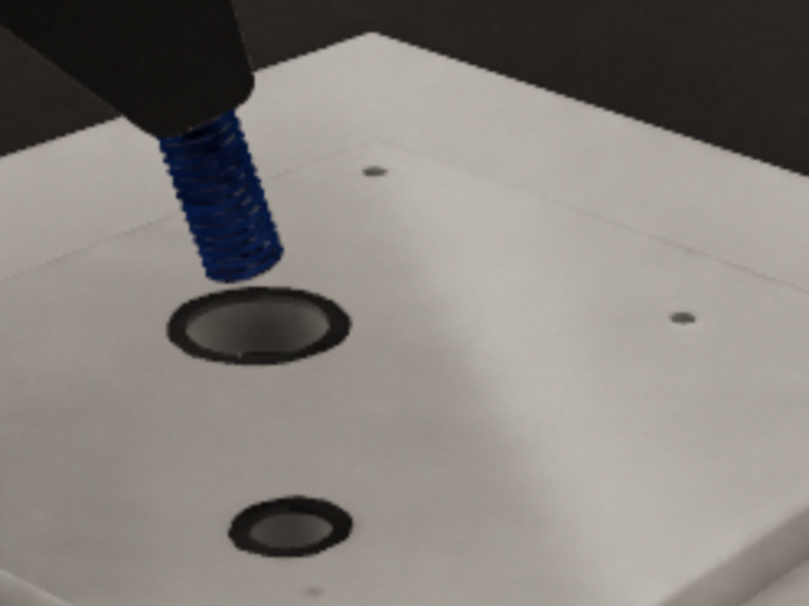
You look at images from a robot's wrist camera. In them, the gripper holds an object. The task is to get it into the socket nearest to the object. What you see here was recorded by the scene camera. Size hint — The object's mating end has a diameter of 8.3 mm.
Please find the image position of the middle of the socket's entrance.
(290, 526)

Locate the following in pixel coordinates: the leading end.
(245, 264)

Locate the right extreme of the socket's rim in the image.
(333, 524)

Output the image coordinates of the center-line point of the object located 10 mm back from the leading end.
(216, 176)

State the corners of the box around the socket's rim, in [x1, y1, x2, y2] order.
[248, 505, 332, 547]

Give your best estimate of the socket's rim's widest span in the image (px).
85

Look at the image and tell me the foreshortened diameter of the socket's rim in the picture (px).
42

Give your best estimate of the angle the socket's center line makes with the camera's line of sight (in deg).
59

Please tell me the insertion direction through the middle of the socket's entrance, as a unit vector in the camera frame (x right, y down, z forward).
[-0.08, 0.84, 0.54]

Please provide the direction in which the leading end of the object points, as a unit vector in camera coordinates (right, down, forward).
[0.13, 0.79, 0.60]

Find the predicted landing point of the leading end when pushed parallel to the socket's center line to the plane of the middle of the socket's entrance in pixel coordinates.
(265, 501)

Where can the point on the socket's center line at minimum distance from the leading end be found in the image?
(272, 287)

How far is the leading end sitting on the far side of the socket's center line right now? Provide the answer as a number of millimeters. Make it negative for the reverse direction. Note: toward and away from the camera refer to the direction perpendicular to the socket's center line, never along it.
6

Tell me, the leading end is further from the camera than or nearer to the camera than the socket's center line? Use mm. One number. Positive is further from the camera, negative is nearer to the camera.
6

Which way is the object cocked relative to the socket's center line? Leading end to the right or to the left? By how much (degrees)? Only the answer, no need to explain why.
13° right

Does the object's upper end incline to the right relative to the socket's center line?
no
